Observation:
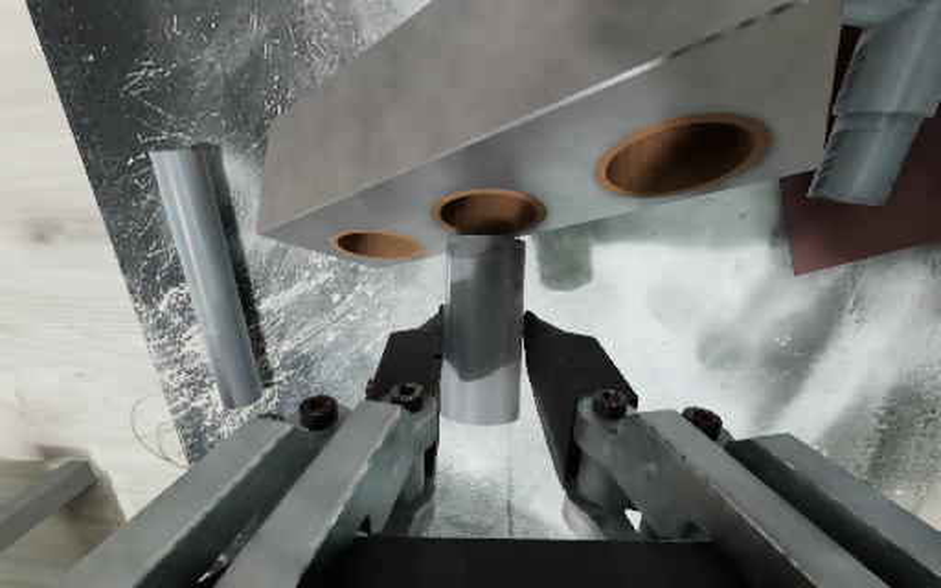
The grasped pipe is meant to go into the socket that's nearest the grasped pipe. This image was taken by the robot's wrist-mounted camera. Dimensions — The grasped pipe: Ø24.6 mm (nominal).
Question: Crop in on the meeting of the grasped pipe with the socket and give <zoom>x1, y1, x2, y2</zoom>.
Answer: <zoom>300, 170, 620, 490</zoom>
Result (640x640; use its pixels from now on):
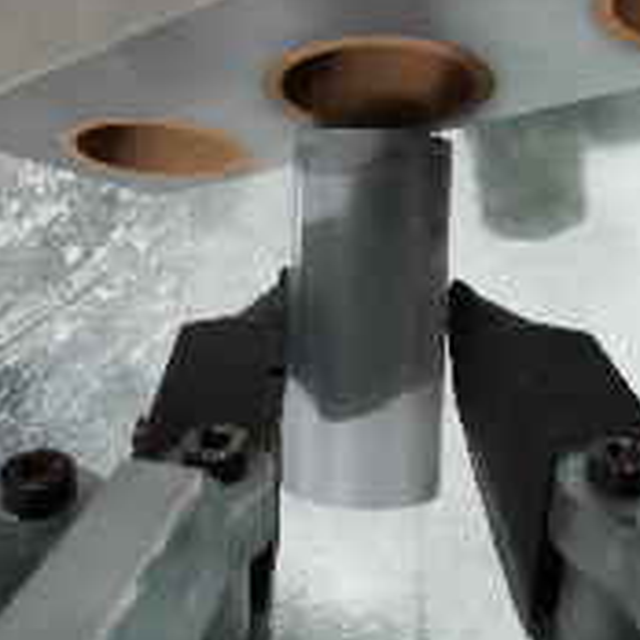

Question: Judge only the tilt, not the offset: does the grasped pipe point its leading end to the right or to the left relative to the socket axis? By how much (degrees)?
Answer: Right, 1 degree

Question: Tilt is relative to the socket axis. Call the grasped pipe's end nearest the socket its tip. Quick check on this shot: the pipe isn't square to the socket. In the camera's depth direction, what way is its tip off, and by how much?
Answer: Toward the camera, 11°

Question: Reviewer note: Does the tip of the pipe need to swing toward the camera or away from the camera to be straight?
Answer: The tip needs to swing 11° away from the camera.

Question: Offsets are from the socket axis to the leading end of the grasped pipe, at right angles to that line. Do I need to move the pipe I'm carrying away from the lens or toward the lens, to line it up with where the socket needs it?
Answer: I need to move it toward the lens.
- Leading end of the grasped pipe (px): (373, 142)
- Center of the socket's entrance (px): (377, 89)
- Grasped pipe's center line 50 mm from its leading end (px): (361, 464)
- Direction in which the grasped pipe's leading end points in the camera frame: [0.04, -1.00, 0.02]
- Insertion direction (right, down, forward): [0.02, -0.98, 0.21]
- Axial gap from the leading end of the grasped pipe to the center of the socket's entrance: 3 mm
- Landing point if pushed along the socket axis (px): (374, 124)
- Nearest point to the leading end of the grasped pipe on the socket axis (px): (377, 109)
